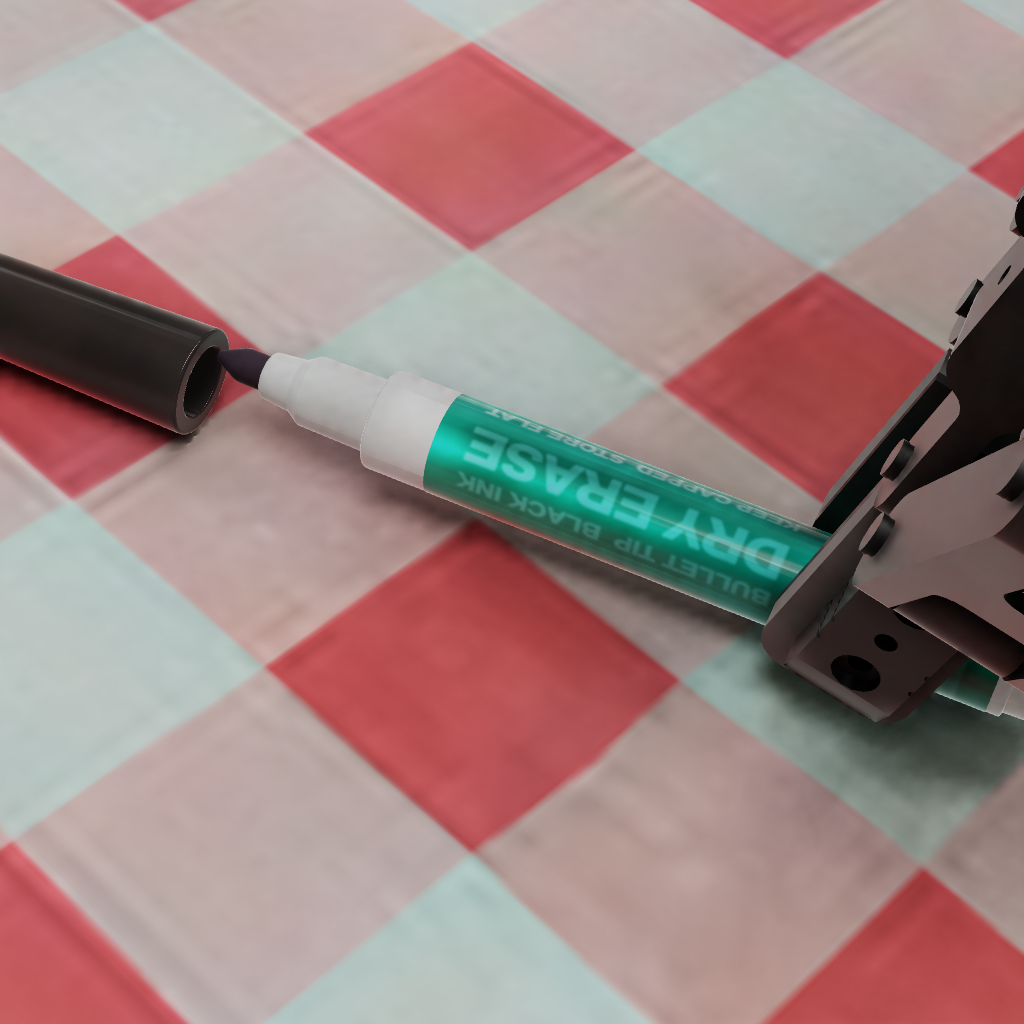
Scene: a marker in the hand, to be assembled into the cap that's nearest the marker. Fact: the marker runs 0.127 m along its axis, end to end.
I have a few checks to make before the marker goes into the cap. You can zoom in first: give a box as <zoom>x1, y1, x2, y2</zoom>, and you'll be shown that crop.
<zoom>120, 230, 390, 500</zoom>
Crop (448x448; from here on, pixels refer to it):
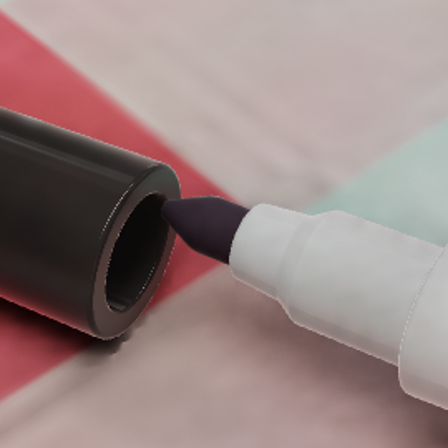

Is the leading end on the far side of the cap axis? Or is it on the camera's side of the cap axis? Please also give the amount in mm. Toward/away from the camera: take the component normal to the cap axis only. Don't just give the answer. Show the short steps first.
Leading end at (163, 207), cap at (137, 253)
Gap along the axis ≈ 1.9 mm
Pushed straight in, it lands at (144, 200)
Its miss has a component of 12.2 px towards the camera
Scale that way ≈ 4.27 px/mm
Offset = 12.2 / 4.27 = 2.9 mm
Final answer: camera's side, 2.9 mm

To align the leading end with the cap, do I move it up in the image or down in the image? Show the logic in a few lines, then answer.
Leading end at (163, 207), cap at (137, 253)
Gap along the axis ≈ 1.9 mm
Pushed straight in, it lands at (144, 200)
Its miss has a component of 51.8 px up in the image
Scale that way ≈ 11.44 px/mm
Offset = 51.8 / 11.44 = 4.5 mm
Final answer: down

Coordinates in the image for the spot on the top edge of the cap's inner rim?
(159, 194)

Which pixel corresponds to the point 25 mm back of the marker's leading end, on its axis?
(421, 307)

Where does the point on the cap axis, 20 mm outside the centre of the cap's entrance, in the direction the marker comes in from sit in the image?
(340, 331)

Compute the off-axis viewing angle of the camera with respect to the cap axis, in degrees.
68°

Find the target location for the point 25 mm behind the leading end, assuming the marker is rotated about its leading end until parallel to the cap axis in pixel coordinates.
(421, 305)

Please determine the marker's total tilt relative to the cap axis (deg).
1°
